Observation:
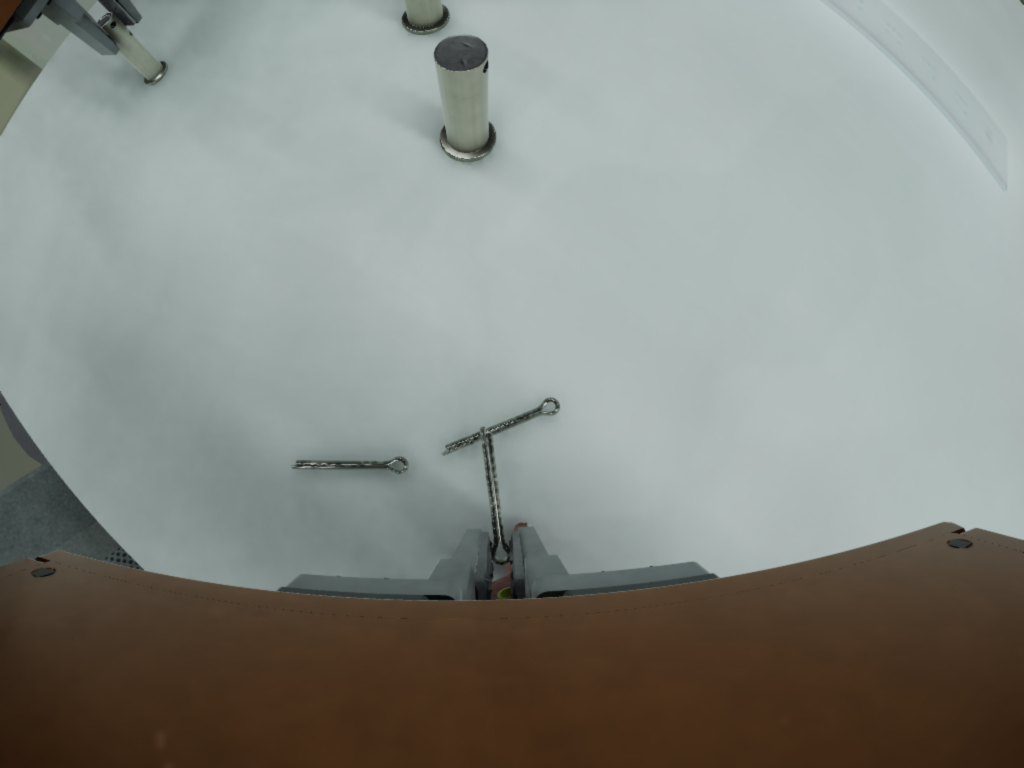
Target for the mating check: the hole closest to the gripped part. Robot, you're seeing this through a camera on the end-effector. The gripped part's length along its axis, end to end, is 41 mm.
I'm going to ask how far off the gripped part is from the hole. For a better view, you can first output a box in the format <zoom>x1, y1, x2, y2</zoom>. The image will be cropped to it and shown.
<zoom>440, 470, 610, 640</zoom>
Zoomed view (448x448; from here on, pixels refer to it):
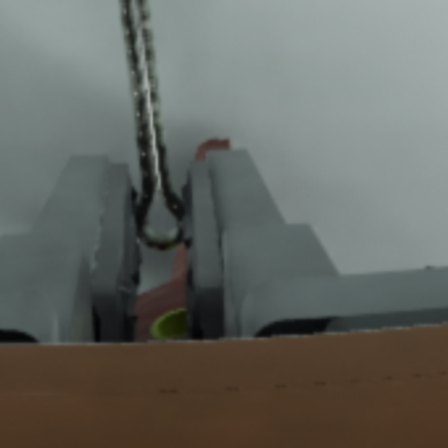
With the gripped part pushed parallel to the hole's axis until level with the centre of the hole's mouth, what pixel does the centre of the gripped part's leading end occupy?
(186, 314)
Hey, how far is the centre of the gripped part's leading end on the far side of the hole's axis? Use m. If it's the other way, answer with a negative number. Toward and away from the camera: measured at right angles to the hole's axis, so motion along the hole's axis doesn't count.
0.0022
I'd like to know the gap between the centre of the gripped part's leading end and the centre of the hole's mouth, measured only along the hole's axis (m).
0.0083 m
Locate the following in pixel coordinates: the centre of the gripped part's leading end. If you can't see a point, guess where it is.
(165, 249)
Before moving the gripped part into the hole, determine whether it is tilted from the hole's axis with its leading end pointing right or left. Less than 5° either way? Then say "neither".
Left
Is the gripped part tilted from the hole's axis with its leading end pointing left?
Yes
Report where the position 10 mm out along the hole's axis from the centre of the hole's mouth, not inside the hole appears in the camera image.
(174, 238)
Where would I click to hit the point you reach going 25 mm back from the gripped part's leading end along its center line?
(137, 30)
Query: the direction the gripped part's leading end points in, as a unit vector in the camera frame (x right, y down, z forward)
[0.11, 0.99, -0.02]
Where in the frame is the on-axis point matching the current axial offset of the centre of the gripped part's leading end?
(179, 251)
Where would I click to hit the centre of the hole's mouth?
(200, 317)
